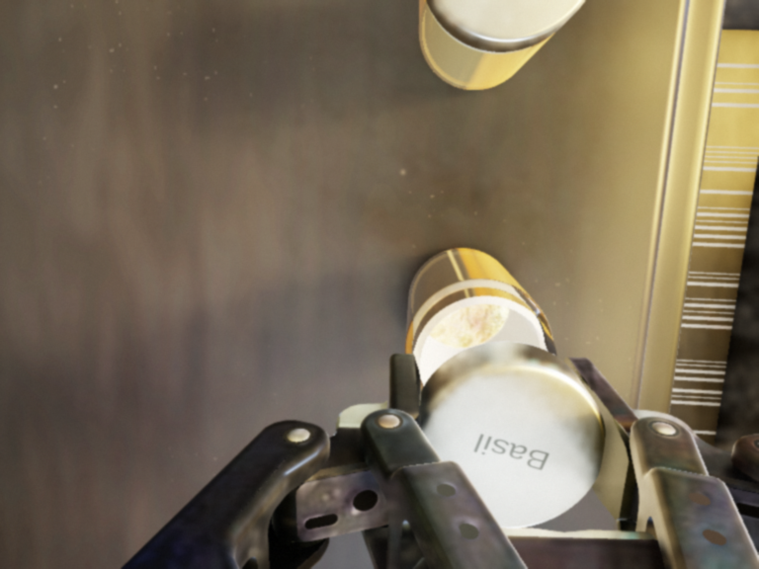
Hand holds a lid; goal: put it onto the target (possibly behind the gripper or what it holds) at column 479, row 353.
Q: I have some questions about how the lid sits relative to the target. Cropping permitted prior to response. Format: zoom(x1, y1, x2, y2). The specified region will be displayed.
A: zoom(310, 189, 690, 569)
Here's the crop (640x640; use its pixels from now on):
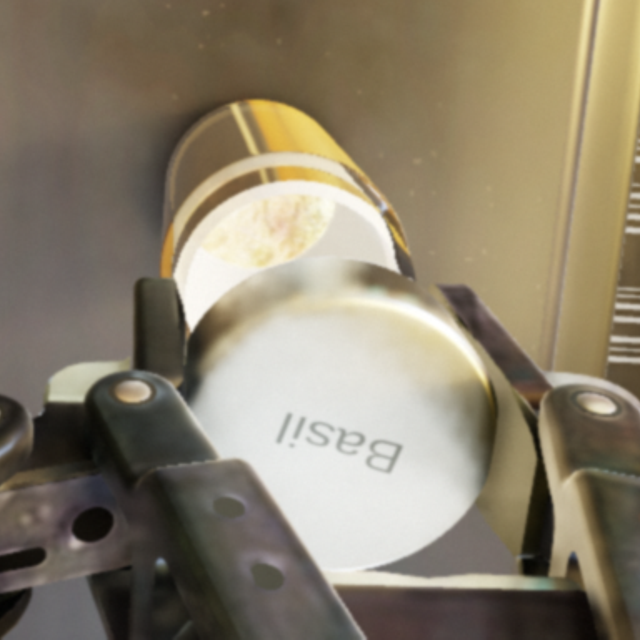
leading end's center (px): [320, 391]
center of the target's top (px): [285, 276]
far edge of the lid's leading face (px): [361, 509]
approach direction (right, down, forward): [0.06, -0.19, 0.98]
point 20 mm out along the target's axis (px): [298, 315]
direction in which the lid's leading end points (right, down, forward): [0.02, -0.29, 0.96]
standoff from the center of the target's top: 26.2 mm
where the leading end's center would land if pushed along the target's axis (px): [300, 329]
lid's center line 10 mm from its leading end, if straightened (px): [330, 420]
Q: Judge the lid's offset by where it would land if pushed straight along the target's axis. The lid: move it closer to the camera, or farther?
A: Closer
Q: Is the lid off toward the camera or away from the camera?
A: away from the camera
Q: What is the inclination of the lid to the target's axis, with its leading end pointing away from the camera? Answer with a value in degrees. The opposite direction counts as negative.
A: -7
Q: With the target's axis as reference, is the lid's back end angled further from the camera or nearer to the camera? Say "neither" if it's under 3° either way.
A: further
